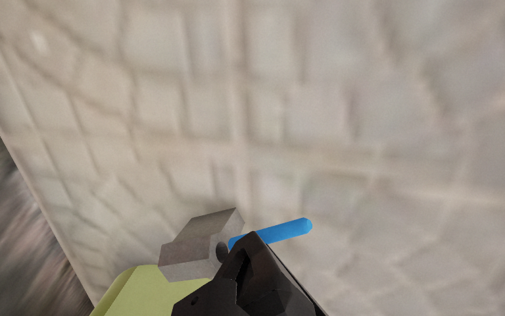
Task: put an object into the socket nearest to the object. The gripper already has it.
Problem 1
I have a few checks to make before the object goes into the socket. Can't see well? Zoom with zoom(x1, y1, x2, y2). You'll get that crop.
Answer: zoom(210, 200, 310, 300)
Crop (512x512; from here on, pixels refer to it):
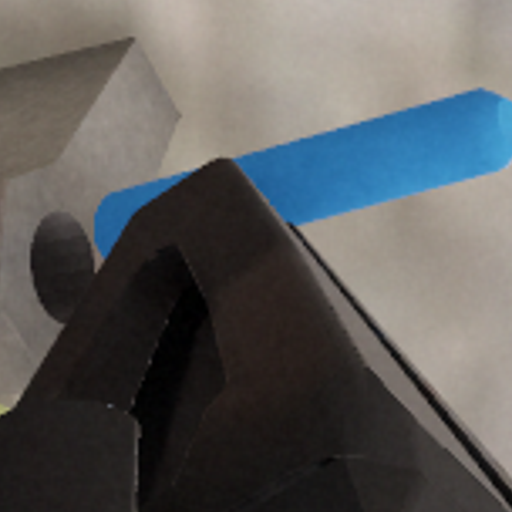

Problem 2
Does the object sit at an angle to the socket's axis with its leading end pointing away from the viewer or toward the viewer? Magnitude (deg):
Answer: 9 degrees away

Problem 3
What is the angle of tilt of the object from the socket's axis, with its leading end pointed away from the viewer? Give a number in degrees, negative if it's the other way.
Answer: 9

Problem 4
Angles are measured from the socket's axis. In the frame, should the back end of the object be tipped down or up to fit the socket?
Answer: down

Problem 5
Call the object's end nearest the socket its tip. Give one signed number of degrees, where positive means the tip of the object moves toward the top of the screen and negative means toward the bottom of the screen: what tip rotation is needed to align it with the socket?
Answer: 4

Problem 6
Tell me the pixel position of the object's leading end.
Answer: [116, 233]

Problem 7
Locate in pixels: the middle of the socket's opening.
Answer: [63, 267]

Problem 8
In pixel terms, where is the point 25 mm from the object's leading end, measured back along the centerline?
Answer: [275, 188]

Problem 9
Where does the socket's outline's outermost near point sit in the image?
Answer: [30, 273]

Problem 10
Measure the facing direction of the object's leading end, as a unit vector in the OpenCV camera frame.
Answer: [-0.75, 0.35, 0.56]

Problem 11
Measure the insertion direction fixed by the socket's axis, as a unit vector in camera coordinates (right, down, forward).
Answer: [-0.85, 0.27, 0.44]

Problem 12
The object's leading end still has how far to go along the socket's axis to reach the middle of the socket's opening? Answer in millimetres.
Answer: 8.5 mm

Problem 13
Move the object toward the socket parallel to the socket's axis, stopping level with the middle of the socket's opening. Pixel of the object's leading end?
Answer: [59, 243]

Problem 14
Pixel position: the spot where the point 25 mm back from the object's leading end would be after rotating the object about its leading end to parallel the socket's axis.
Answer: [297, 201]
